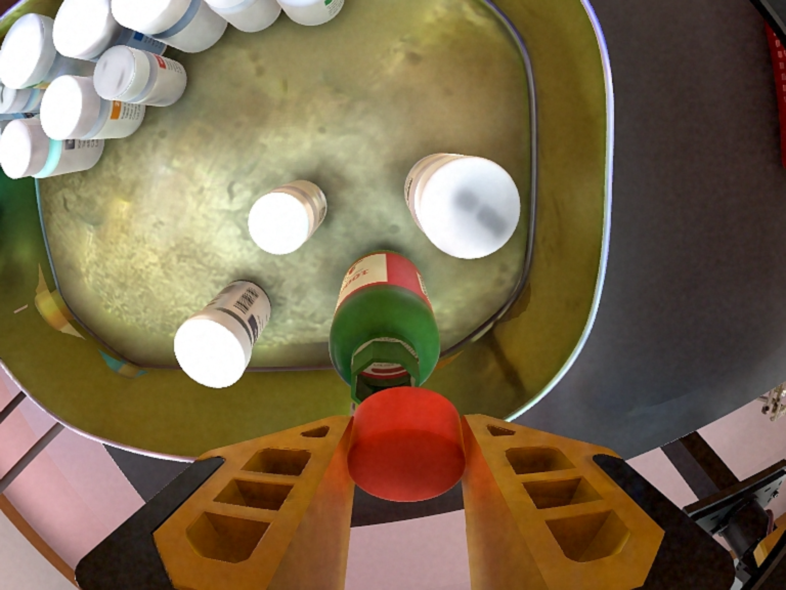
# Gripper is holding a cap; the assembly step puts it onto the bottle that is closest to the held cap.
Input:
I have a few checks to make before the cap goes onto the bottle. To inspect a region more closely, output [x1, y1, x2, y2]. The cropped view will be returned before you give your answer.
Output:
[300, 290, 490, 480]
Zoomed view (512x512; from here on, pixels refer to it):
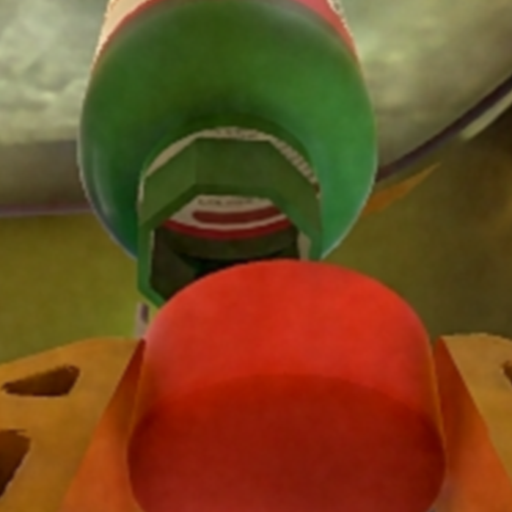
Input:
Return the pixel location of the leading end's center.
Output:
(286, 366)
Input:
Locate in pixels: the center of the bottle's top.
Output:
(227, 264)
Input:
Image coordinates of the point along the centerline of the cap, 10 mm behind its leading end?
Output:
(285, 446)
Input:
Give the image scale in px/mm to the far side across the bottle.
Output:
7.2
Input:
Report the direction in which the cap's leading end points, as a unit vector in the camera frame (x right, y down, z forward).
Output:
[0.03, -0.44, 0.90]
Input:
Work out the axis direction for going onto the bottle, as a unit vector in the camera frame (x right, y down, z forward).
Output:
[-0.03, -0.36, 0.93]
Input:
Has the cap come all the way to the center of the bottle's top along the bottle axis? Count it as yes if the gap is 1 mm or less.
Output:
no
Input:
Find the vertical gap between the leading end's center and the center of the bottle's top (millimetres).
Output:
21.8 mm
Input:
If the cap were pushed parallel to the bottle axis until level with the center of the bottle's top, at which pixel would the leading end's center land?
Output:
(274, 240)
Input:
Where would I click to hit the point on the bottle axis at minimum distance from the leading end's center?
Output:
(230, 392)
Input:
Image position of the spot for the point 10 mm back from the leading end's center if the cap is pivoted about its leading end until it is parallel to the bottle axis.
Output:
(293, 439)
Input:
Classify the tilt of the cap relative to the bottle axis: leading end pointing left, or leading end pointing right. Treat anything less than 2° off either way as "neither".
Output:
right
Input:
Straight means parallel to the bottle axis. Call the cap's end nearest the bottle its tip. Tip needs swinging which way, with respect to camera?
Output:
Away from the camera.
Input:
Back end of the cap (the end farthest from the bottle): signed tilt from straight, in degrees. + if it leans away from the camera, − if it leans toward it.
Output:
5°
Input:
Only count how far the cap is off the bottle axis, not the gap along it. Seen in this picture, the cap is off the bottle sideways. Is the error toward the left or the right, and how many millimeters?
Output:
Toward the right, 5.4 mm
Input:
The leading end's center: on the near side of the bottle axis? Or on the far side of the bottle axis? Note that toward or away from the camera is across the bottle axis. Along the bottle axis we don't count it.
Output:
near side
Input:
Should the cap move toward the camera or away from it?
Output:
away
